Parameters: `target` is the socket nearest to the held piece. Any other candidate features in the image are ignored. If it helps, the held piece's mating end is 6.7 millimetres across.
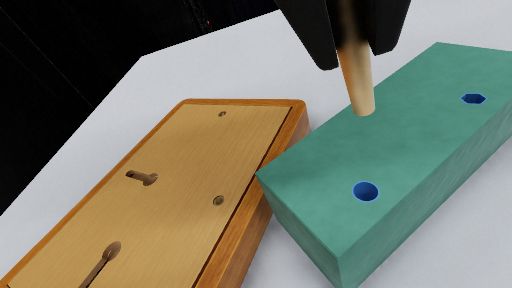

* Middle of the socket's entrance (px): [365, 191]
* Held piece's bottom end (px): [363, 109]
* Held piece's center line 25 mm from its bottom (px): [345, 7]
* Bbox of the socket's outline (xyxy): [353, 182, 378, 201]
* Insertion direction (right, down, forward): [0.30, 0.70, 0.65]
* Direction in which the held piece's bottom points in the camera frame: [0.42, 0.65, 0.63]
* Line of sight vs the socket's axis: 34°
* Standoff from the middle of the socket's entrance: 32.2 mm
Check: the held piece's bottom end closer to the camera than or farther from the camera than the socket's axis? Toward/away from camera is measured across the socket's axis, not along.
Farther
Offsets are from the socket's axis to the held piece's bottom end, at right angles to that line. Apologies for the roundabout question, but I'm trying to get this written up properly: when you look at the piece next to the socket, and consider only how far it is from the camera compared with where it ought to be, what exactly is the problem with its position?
It's too far from the camera
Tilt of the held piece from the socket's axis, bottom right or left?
Right
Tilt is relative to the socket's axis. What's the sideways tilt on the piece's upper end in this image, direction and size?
Left, 7°
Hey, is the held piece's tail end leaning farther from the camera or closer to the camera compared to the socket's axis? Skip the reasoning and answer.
Closer
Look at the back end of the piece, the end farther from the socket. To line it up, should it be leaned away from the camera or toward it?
Away
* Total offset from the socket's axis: 2.3 mm
